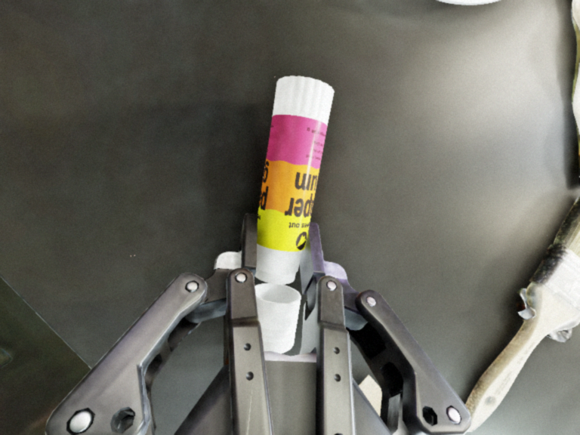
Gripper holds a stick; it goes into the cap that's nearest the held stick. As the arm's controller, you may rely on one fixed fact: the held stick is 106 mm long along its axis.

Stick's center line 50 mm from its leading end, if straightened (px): [286, 192]
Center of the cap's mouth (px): [276, 292]
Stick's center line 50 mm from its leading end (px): [288, 192]

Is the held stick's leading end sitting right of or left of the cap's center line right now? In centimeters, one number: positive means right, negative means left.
-0.25
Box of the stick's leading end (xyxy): [253, 268, 294, 285]
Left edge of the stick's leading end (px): [253, 272]

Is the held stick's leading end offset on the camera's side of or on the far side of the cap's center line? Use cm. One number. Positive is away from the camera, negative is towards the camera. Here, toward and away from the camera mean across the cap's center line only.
-0.02
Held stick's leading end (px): [274, 276]

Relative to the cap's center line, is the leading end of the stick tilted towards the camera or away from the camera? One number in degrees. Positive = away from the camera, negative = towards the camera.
3

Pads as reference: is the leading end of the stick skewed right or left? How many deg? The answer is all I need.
0°
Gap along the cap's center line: 0.99 cm
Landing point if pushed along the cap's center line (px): [271, 292]
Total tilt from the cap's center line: 4°
